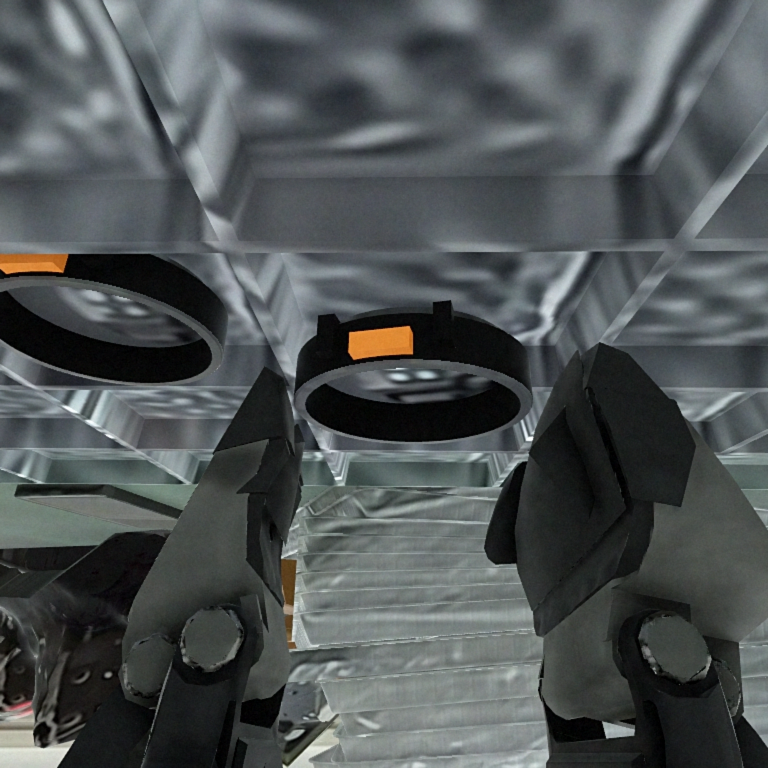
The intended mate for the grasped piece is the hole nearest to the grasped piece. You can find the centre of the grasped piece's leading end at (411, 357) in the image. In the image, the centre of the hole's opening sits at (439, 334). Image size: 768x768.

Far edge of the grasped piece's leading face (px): (414, 395)
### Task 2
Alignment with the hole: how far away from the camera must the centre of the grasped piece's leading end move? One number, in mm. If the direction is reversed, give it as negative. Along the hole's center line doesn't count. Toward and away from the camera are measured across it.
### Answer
-3
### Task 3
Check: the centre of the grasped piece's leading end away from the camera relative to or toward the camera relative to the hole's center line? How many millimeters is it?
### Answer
3 mm away
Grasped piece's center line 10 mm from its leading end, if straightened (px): (412, 402)
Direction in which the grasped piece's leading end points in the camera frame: [0.02, -0.92, 0.38]
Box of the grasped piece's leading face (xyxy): [305, 302, 519, 395]
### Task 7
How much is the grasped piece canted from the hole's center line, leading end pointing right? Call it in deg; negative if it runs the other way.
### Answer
0
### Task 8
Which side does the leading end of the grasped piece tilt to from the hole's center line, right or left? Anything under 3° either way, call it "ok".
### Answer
ok
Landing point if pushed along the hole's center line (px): (411, 342)
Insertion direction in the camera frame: [0.01, -0.92, 0.39]
